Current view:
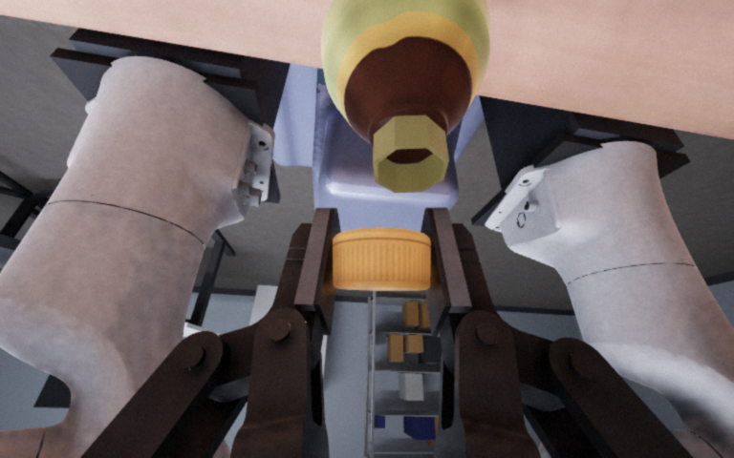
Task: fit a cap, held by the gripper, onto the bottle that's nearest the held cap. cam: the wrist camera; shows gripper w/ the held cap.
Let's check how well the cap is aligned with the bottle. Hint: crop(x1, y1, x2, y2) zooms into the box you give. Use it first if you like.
crop(290, 100, 510, 320)
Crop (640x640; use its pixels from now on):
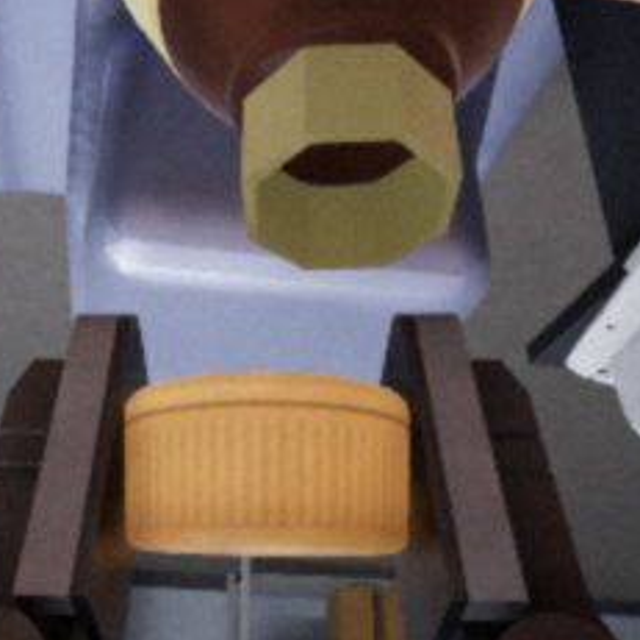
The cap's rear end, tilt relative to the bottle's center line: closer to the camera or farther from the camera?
farther
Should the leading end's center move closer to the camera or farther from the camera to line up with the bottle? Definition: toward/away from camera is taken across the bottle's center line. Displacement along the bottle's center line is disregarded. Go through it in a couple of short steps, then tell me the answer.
Leading end at (265, 404), bottle at (347, 208)
Gap along the axis ≈ 21.9 mm
Pushed straight on, it lands at (266, 247)
Its miss has a component of 34.9 px farther from the camera
Scale that way ≈ 5.12 px/mm
Offset = 34.9 / 5.12 = 6.8 mm
Answer: closer
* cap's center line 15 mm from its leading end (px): (264, 538)
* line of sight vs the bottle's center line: 51 degrees
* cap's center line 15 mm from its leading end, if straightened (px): (264, 533)
